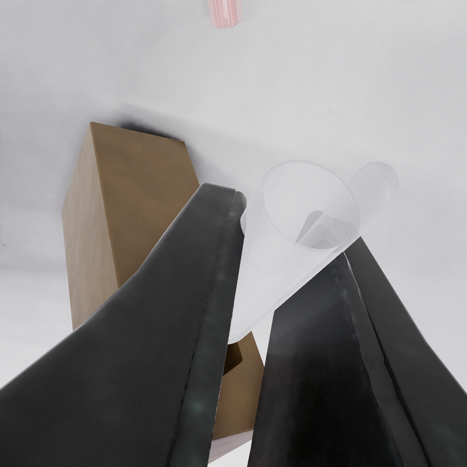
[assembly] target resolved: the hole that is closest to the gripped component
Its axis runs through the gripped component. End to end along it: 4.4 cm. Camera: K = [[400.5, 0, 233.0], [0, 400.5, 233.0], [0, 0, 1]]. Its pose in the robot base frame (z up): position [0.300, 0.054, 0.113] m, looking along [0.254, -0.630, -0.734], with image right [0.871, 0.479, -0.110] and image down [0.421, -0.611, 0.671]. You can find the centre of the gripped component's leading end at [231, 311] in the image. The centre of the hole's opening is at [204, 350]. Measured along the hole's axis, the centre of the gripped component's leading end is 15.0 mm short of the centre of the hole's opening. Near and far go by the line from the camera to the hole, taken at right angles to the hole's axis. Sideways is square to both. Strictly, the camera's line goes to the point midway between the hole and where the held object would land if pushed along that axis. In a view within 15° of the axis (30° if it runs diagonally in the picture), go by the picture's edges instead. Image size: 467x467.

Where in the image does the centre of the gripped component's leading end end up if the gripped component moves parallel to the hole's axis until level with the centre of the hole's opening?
[198, 345]
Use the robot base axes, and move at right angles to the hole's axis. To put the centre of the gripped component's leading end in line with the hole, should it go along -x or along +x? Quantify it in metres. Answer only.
+x, 0.002 m
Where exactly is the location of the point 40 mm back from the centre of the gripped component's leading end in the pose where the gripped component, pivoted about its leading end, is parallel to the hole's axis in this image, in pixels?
[379, 160]
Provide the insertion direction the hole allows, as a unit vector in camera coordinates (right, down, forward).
[-0.48, 0.61, 0.63]
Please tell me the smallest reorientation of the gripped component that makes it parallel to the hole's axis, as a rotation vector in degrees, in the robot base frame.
[-16, 0, -11]
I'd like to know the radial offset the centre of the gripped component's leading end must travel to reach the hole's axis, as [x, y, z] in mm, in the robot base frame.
[1.5, 0.0, 0.6]
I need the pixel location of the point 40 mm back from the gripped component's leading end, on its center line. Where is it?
[326, 199]
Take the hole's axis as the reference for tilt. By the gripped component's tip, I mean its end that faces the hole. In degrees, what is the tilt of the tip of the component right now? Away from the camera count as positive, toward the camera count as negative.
+20°
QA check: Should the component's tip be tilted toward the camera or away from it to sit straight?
The tip should be tilted 20° toward the camera.
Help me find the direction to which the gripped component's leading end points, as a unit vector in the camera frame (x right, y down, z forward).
[-0.26, 0.47, 0.85]
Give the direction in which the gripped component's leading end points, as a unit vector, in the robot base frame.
[0.19, -0.94, -0.28]
